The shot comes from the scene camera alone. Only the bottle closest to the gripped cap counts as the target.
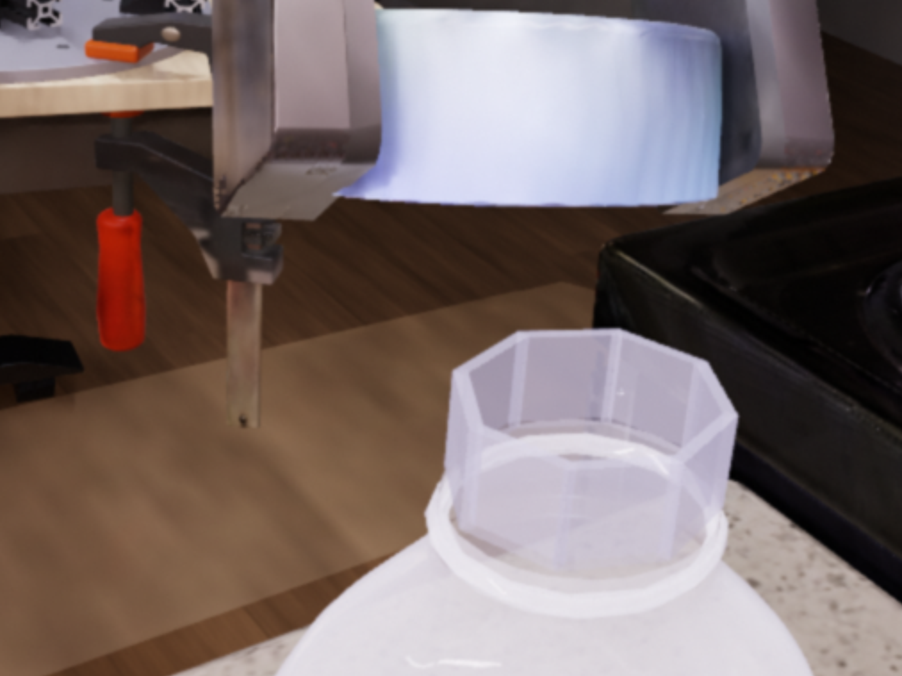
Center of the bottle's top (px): (595, 392)
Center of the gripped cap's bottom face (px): (517, 193)
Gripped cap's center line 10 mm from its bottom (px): (520, 72)
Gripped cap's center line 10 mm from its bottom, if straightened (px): (528, 79)
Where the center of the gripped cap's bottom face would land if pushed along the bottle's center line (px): (491, 449)

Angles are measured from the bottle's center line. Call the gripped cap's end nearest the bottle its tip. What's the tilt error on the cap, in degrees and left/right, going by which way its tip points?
4.7° right

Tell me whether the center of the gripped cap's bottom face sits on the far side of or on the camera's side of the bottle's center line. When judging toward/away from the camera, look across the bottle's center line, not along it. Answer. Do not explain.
Camera's side

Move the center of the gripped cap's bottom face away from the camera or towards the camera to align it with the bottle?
Away

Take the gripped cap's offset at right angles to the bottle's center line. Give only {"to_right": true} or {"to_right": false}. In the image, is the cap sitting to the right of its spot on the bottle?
{"to_right": false}

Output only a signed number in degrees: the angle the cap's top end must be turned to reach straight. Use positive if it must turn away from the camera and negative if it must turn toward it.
-18.9

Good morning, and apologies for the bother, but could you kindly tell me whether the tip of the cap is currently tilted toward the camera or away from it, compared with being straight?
Toward
